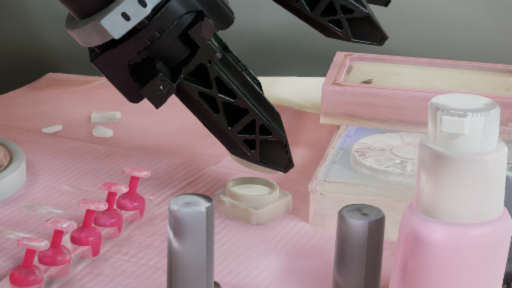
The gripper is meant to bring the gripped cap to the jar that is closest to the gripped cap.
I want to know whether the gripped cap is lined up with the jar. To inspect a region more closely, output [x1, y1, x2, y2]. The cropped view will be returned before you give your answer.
[210, 100, 320, 210]
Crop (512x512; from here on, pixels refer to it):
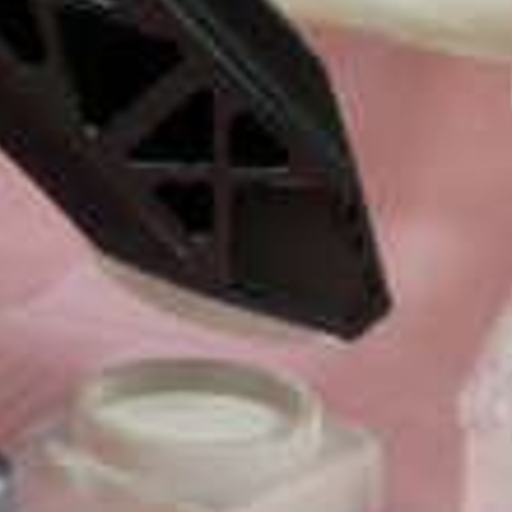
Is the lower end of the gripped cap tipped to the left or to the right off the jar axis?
Left
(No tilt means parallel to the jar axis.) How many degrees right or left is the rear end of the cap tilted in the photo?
13° right.
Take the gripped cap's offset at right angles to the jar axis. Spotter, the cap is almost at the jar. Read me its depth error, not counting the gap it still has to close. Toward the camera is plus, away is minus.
-8.5 mm
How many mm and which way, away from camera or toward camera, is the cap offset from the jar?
8.5 mm away from the camera.
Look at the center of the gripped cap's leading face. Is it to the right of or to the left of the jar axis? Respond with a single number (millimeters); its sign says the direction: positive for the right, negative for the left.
2.2
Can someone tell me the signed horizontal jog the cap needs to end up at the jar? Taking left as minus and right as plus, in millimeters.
-2.2 mm
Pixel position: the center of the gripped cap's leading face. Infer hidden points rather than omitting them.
(224,276)
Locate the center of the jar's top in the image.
(199,400)
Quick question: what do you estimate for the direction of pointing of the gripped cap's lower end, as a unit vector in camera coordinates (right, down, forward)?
[-0.26, 0.90, 0.35]
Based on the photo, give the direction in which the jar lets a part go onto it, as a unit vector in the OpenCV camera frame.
[-0.03, 0.94, 0.34]
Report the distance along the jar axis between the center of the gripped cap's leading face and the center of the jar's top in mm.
10.4 mm
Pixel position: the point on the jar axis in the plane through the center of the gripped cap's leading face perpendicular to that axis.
(202,305)
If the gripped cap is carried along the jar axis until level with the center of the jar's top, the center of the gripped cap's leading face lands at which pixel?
(221,370)
